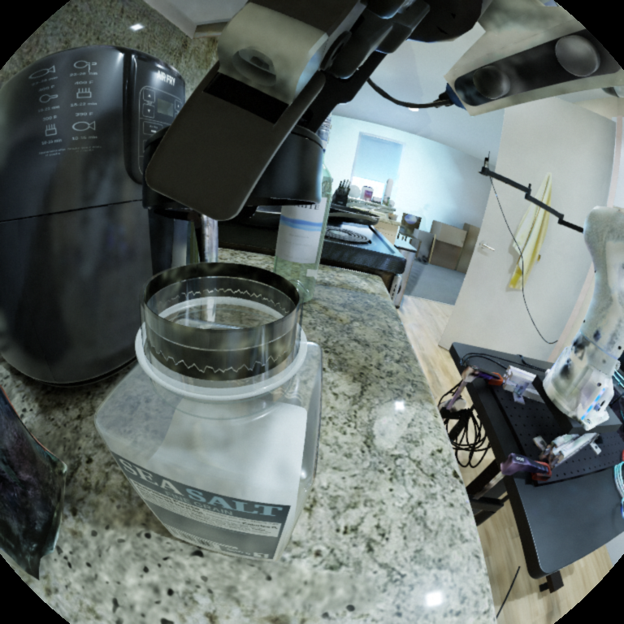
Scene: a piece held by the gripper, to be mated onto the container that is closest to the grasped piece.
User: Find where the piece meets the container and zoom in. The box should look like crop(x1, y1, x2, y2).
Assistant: crop(60, 90, 350, 380)
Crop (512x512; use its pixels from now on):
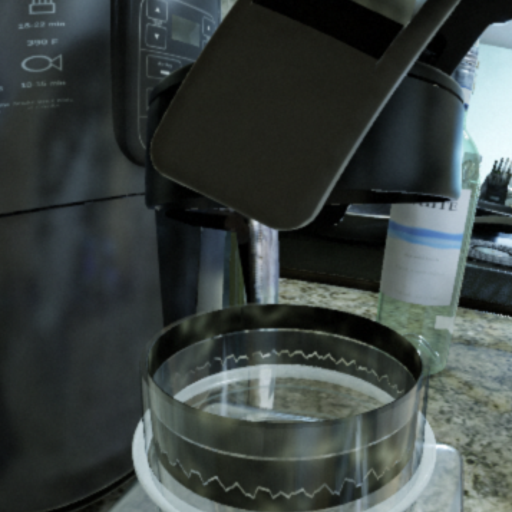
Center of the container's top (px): (285, 348)
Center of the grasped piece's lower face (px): (302, 199)
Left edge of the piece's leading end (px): (152, 210)
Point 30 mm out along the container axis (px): (299, 162)
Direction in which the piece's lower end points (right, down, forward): [-0.04, 0.94, 0.34]
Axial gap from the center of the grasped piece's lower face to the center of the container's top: 23.0 mm
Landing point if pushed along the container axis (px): (293, 321)
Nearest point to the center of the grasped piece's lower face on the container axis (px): (294, 208)
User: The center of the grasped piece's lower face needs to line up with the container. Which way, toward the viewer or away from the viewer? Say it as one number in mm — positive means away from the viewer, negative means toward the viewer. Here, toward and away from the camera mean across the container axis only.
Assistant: -12.6
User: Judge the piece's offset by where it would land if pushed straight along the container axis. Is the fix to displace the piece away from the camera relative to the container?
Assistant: No
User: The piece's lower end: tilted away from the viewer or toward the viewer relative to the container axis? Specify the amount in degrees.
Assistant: Toward, 9°
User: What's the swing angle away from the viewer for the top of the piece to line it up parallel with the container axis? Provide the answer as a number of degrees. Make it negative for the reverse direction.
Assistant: -9
